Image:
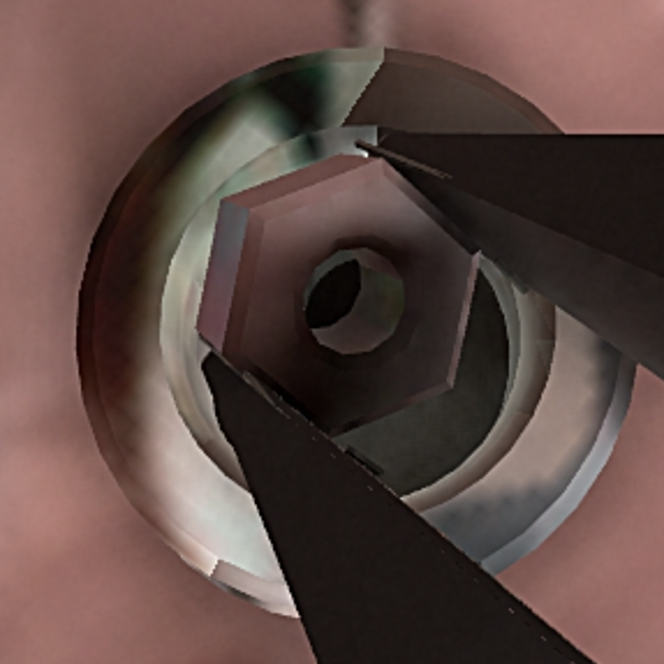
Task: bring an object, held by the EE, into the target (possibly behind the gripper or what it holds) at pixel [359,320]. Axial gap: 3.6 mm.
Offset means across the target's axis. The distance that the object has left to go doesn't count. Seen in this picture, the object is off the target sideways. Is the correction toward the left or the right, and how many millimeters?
Toward the right, 3 mm
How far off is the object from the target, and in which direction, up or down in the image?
2 mm up
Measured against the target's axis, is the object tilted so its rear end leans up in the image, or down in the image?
Down
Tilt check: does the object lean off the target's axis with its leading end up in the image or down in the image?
Up
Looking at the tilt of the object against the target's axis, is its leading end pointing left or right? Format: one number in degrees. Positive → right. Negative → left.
-16.0
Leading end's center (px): (312, 280)
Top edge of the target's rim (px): (345, 129)
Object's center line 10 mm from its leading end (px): (359, 303)
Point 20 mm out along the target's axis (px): (358, 275)
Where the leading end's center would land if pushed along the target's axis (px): (314, 288)
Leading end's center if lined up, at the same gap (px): (359, 314)
